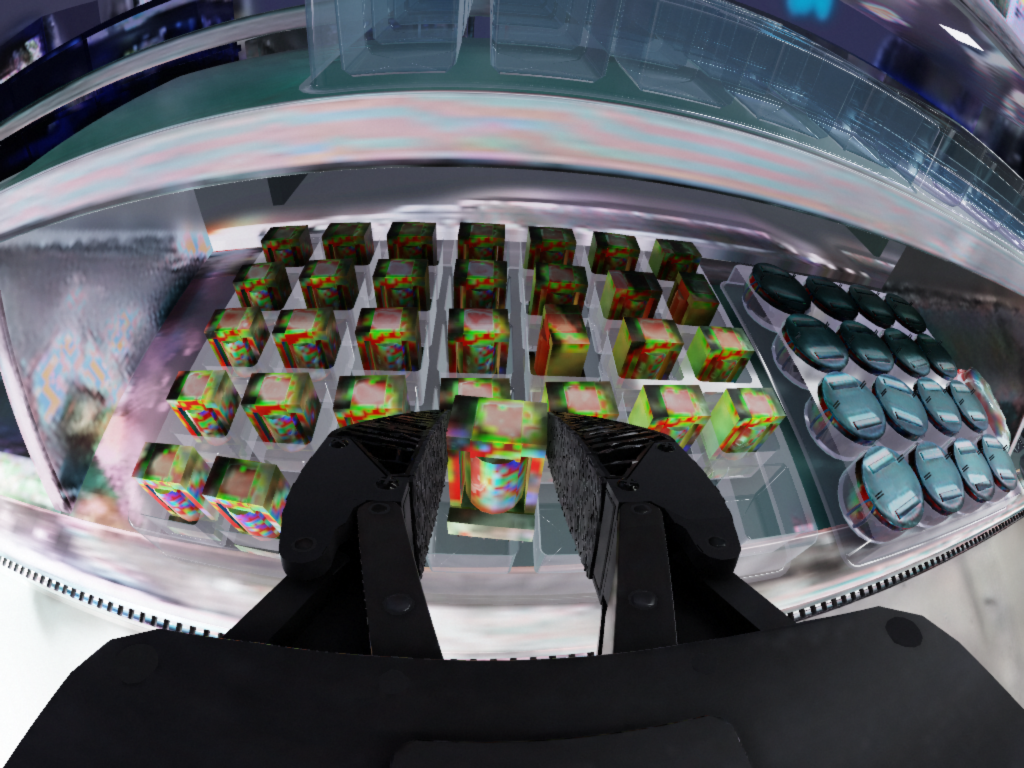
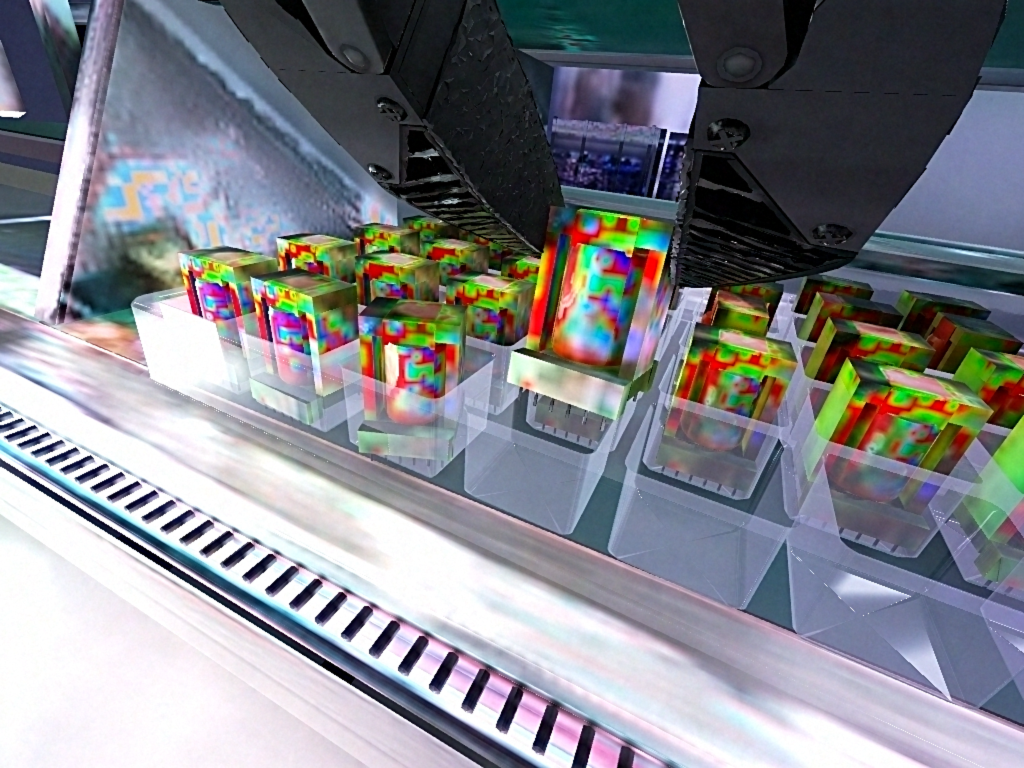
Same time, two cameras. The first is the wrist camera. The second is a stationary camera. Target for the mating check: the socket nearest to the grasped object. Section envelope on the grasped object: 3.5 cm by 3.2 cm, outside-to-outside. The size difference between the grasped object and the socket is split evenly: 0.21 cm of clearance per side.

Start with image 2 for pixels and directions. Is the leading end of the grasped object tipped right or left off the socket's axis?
left

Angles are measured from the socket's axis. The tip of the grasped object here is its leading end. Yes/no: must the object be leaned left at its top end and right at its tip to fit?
yes

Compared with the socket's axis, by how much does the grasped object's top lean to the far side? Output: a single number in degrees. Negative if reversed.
9

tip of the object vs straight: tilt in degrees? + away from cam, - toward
-9°

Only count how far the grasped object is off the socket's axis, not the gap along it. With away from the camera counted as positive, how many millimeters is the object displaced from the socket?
-3.3 mm

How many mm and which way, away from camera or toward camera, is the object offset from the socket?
3.3 mm toward the camera.

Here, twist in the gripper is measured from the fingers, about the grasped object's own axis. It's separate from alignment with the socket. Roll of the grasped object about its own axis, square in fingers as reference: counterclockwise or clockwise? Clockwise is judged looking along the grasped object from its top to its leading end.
clockwise

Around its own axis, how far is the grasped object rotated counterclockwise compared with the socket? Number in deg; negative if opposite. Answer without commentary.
-6

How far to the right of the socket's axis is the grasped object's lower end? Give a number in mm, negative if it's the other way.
8.9

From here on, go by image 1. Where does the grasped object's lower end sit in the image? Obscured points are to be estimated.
(493,508)

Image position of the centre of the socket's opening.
(470,509)

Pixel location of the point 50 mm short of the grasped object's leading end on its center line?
(498,423)

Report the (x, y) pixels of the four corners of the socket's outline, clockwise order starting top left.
(426,466), (517,469), (520,555), (419,552)

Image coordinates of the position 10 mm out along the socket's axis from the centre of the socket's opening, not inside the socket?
(470,499)

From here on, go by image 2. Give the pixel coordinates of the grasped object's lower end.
(579,400)

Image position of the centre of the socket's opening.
(549,400)

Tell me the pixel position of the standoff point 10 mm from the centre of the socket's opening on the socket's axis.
(554,372)

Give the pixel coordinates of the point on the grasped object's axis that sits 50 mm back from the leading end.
(618,225)

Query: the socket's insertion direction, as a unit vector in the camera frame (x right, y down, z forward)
[-0.10, 0.87, 0.47]

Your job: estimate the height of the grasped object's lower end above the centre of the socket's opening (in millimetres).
3.8 mm

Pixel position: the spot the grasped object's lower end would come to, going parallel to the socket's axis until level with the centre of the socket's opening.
(577,411)

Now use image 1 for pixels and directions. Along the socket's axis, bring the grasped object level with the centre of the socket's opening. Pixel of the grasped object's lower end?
(493,511)
